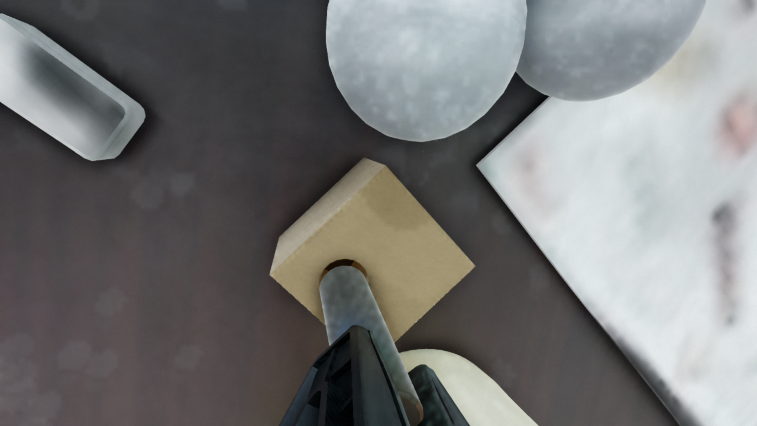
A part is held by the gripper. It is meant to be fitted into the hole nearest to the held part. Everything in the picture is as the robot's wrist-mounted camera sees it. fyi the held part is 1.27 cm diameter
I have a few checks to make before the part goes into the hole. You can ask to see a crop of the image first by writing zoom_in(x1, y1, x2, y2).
zoom_in(300, 230, 400, 330)
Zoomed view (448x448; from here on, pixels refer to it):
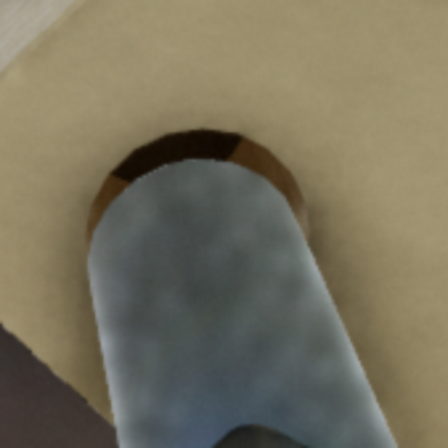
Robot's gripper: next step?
Swing the part's back end 6.1 degrees toward the viewer, pivoting on its leading end. Move the part 0.5 mm to the right. Then guide it straight in.
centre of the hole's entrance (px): [198, 236]
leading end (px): [193, 252]
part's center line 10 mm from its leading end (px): [219, 335]
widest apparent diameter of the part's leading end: 214 px
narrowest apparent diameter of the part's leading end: 187 px
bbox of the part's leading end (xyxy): [87, 154, 297, 347]
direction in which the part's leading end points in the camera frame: [-0.22, -0.28, 0.93]
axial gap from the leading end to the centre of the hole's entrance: 2.9 mm
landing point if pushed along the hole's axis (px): [189, 235]
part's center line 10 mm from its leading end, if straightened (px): [210, 319]
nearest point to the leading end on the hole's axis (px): [203, 253]
